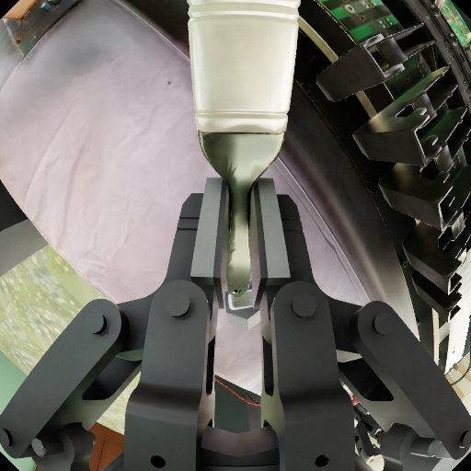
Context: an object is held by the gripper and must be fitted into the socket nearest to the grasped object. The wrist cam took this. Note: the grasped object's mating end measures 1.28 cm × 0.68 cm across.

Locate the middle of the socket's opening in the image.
x=244, y=299

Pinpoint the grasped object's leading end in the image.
x=237, y=293

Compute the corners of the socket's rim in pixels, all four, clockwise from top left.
x=230, y=294, x=255, y=290, x=258, y=304, x=232, y=308

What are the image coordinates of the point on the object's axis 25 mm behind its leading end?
x=237, y=275

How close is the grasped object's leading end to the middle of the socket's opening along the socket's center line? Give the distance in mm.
1.7 mm

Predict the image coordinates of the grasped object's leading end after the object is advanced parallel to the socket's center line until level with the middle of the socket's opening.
x=237, y=294

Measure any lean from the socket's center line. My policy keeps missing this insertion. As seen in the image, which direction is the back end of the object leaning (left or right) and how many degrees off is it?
Right, 4 degrees

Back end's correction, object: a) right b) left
b

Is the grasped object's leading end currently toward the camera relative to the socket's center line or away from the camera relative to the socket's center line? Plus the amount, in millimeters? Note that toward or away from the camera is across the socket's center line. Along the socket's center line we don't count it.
3.9 mm away

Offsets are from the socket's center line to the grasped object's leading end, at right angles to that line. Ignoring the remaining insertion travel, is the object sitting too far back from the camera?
Yes.

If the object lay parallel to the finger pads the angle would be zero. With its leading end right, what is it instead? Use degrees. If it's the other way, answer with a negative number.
0

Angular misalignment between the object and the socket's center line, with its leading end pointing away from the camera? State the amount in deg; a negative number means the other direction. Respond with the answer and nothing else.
4

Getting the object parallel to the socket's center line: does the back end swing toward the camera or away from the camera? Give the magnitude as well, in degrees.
4° away

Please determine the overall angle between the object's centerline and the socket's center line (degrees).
6
